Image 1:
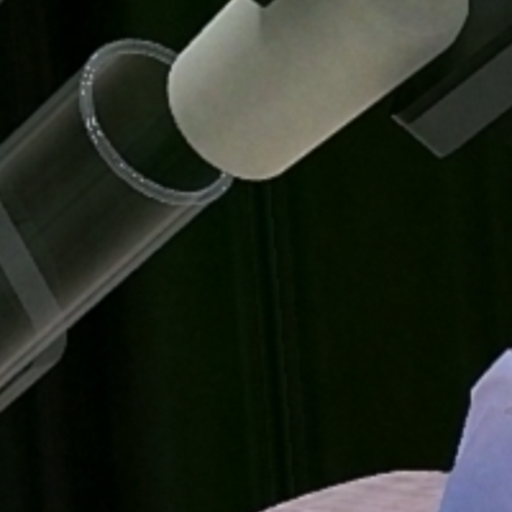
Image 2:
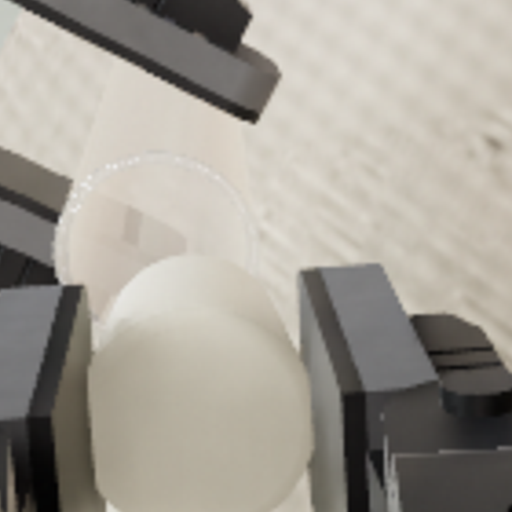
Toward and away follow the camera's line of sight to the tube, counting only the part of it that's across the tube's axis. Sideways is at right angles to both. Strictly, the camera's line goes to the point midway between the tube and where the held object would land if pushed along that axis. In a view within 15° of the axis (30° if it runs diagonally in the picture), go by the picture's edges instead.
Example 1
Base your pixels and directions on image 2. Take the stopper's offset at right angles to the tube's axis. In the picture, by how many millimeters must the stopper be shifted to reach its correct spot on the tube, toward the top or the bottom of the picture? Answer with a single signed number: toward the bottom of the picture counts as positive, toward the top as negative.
-5.6 mm
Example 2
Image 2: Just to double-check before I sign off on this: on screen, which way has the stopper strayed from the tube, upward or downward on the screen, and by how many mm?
Downward, 5.6 mm
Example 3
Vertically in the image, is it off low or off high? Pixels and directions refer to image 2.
Low
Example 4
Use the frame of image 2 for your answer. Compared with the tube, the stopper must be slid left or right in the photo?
Left
